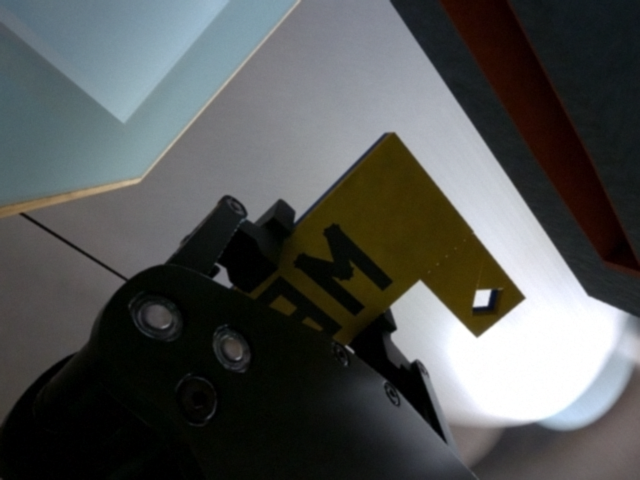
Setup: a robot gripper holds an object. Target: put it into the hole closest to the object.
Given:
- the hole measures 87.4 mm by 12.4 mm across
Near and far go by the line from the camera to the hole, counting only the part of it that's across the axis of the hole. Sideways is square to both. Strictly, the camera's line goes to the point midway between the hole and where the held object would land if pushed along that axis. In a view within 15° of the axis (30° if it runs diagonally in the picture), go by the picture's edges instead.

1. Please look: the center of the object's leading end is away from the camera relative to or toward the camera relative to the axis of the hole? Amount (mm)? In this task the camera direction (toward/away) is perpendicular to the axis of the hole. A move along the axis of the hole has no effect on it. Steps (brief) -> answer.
Leading end at (463, 223), hole at (555, 149)
Gap along the axis ≈ 15.4 mm
Pushed straight in, it lands at (496, 191)
Its miss has a component of 66.0 px away from the camera
Scale that way ≈ 1.9 px/mm
Offset = 66.0 / 1.9 = 34.7 mm
So: 34.7 mm away
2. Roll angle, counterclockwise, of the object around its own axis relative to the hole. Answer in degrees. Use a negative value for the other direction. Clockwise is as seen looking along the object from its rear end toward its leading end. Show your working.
Across its leading end, its midline runs from (390, 132) to (520, 294)
Matched to the hole, that would run from (391, 132) to (518, 292)
So it's rolled about 1° counterclockwise
So: 1
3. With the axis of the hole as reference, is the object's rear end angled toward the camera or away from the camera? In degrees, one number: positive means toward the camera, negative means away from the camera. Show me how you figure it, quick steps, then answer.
Leading end at (463, 223)
50 mm back along its center line: (358, 318)
If it were straight, that would be at (362, 325)
The difference has a component of 1.4 px away from the camera
At about 0.46 px/mm, that's 1.4 / 0.46 = 3.0 mm
Its rear end leans asin(3.0 / 50) = 3° that way, so its leading end points toward the camera
So: -3
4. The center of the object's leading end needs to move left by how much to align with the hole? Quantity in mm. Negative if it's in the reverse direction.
-3.1
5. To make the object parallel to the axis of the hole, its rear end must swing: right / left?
Right
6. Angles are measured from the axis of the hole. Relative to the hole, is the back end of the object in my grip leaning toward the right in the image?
No
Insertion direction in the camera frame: [0.69, -0.72, -0.06]
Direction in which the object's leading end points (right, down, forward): [0.71, -0.69, -0.14]
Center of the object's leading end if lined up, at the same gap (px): (505, 199)
